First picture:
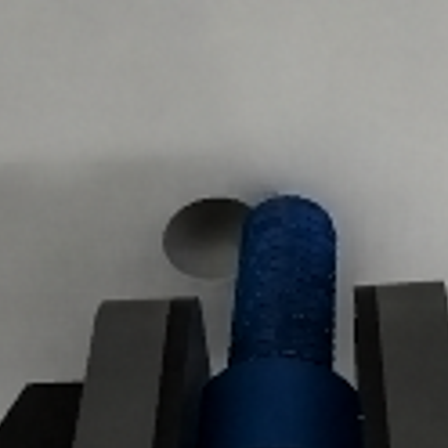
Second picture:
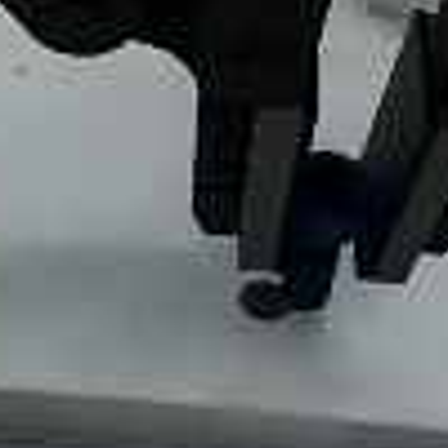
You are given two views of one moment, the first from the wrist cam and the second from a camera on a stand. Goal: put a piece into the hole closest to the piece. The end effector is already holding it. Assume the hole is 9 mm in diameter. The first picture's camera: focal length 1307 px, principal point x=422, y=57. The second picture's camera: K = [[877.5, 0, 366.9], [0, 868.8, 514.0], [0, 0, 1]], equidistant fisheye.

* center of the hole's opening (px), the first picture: x=215, y=241
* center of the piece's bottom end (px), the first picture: x=289, y=230
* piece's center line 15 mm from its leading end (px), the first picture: x=283, y=363
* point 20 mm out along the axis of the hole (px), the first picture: x=224, y=400
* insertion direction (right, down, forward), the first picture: [-0.17, -0.48, 0.86]
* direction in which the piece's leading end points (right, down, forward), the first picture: [-0.05, -0.59, 0.80]
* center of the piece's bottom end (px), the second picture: x=305, y=293
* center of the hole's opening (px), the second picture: x=265, y=300
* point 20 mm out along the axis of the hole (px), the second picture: x=292, y=215
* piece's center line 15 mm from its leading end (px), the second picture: x=317, y=239
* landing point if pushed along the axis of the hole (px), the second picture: x=303, y=298
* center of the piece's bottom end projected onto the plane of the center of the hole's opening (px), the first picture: x=288, y=220
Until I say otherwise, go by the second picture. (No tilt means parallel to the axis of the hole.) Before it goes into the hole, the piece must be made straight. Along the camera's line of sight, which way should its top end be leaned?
Away from the camera
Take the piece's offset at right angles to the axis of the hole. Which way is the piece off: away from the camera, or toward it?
away
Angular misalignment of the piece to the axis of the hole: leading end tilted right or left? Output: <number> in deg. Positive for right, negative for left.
+5
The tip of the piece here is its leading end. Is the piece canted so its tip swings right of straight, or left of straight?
Right
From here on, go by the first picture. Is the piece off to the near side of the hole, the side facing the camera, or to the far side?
near
